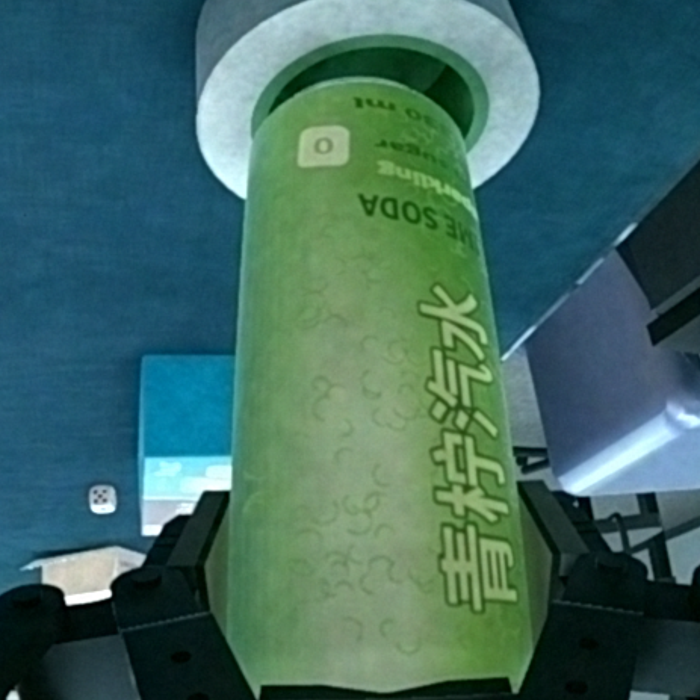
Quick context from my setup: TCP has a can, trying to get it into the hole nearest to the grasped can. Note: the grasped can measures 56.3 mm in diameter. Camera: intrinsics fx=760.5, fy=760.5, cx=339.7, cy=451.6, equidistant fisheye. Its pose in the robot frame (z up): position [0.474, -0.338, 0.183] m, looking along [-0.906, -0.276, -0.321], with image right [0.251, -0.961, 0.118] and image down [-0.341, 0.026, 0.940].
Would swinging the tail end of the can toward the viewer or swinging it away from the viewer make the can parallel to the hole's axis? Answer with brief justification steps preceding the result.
If it were straight, the can would be seen about 49° from end-on
It's seen about 43° from end-on
Its tail end leans 49 - 43 = 6° toward the viewer, so its leading end points away from the viewer
=> Away
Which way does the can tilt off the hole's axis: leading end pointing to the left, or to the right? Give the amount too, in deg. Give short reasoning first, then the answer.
Leading end at (356, 147)
50 mm back along its center line: (364, 297)
If it were straight, that would be at (384, 306)
The difference has a component of 17.3 px to the left
At about 4.35 px/mm, that's 17.3 / 4.35 = 4.0 mm
Its tail end leans asin(4.0 / 50) = 5° that way, so its leading end points to the right
=> 5° right
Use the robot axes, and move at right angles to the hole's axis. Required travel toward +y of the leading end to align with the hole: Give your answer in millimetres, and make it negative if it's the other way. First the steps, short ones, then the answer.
Move to the right ≈ 5.1 mm, along [0.39, -0.92, 0.00]
Move away from the viewer ≈ 2.9 mm, along [-0.92, -0.39, 0.00]
y: 5.1 × -0.92 + 2.9 × -0.39 = -5.8 mm
=> -5.8
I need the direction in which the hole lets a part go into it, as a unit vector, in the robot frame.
[0.00, 0.00, -1.00]
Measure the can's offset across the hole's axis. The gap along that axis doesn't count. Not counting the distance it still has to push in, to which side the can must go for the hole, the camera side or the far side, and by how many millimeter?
To the far side, 2.9 mm.
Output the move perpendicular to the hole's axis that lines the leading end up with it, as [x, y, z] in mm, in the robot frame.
[-0.7, -5.8, 0.0]
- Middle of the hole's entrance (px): (371, 124)
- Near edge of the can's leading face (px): (342, 74)
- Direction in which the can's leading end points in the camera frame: [-0.02, -0.91, 0.41]
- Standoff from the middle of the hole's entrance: 10.0 mm
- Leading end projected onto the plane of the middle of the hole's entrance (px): (351, 120)
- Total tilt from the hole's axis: 8°
